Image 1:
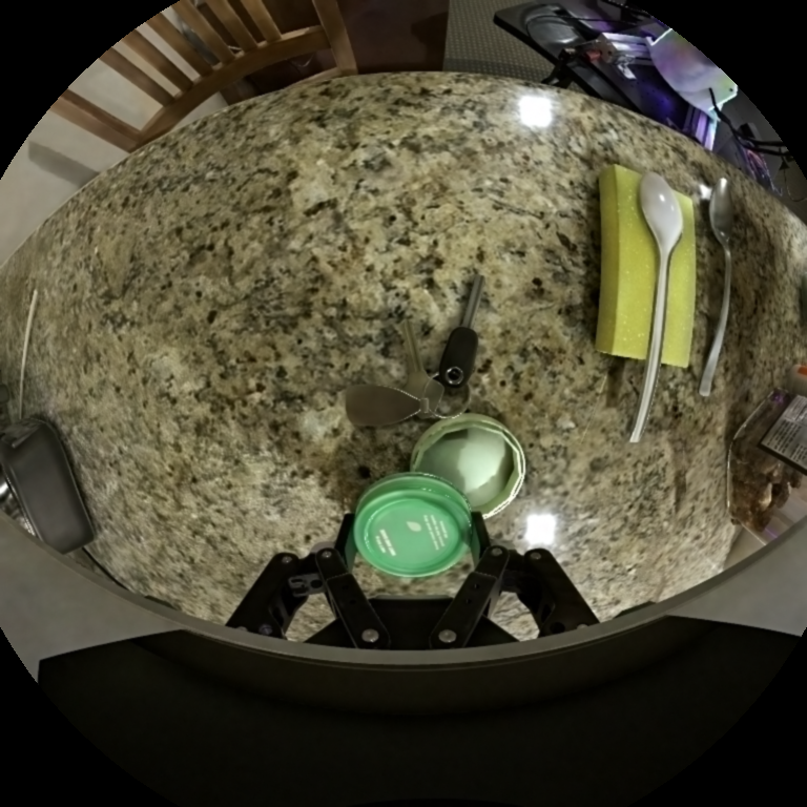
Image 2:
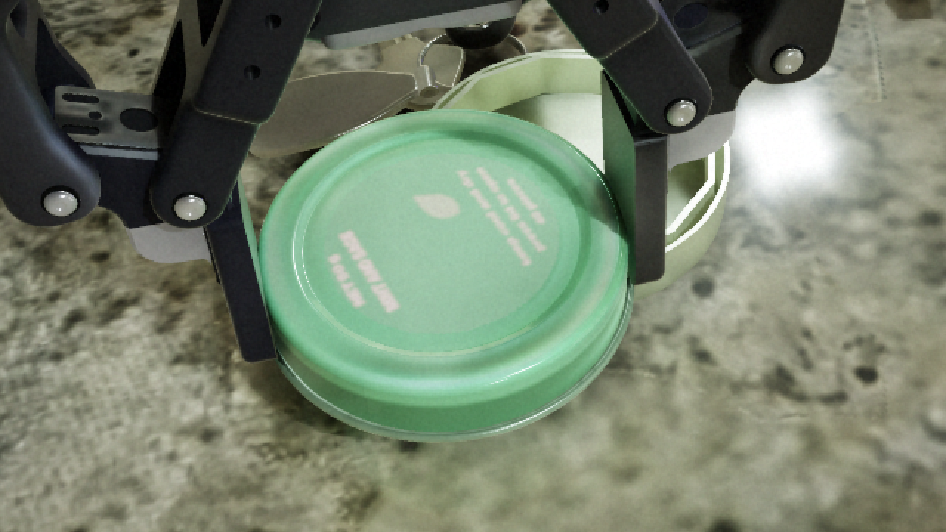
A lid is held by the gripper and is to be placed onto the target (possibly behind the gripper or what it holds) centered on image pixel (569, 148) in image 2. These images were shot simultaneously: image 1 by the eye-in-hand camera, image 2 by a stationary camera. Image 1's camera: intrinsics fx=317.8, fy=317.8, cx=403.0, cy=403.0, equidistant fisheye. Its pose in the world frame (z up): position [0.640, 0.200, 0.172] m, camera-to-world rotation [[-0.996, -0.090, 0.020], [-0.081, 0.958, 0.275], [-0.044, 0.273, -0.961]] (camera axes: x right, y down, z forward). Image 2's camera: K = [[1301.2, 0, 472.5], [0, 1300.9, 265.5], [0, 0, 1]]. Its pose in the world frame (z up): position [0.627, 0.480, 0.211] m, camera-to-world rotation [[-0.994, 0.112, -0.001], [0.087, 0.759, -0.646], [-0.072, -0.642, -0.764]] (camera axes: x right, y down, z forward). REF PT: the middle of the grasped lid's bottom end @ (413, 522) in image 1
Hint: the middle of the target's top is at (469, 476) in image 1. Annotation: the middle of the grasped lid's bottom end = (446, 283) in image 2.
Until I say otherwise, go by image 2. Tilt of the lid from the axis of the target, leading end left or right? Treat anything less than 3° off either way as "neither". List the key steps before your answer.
Leading end at (446, 283)
10 mm back along its center line: (442, 251)
If it were straight, that would be at (441, 250)
The difference has a component of 0.9 px right
At about 5.3 px/mm, that's 0.9 / 5.3 = 0.2 mm
Its rear end leans asin(0.2 / 10) = 1° that way, so its leading end points left
Answer: neither
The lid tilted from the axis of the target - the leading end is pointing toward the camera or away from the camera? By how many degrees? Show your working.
Leading end at (446, 283)
10 mm back along its center line: (442, 251)
If it were straight, that would be at (441, 250)
The difference has a component of 0.6 px toward the camera
At about 4.01 px/mm, that's 0.6 / 4.01 = 0.1 mm
Its rear end leans asin(0.1 / 10) = 1° that way, so its leading end points away from the camera
Answer: 1° away
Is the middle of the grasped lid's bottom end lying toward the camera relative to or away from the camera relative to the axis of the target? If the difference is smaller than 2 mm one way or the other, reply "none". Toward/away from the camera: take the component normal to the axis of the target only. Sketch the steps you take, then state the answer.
Image 2: leading end at (446, 283), target at (569, 148)
Image 1: leading end at (413, 522), target at (469, 476)
Let g be the gap along the axis, d the offset away from image 2's camera, and s the offset to the right in image 2
s ≈ -26.9 mm
In image 2 it looks -25.5 mm out along the axis: 0.71 g + 0.7 d + 0.05 s = -25.5
In image 1 it looks 17.8 mm out along the axis: 0.51 g - 0.77 d + 0.39 s = 17.8
Solving: g = 1.3 mm, d = -35.9 mm
Answer: toward
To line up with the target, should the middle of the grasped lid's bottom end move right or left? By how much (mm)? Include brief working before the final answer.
Leading end at (446, 283), target at (569, 148)
Gap along the axis ≈ 1.4 mm
Pushed straight on, it lands at (447, 288)
Its miss has a component of 132.0 px left
Scale that way ≈ 4.91 px/mm
Offset = 132.0 / 4.91 = 26.9 mm
Answer: 26.9 mm right
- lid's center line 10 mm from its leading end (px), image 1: (412, 533)
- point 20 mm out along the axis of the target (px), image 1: (474, 495)
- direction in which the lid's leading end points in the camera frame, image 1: [0.03, -0.29, 0.96]
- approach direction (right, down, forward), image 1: [0.04, -0.27, 0.96]
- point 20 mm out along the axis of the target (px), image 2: (567, 77)
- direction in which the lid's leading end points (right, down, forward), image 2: [0.05, 0.63, 0.77]
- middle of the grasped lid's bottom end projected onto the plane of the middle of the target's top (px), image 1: (413, 521)
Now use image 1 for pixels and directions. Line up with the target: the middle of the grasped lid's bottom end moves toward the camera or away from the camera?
toward
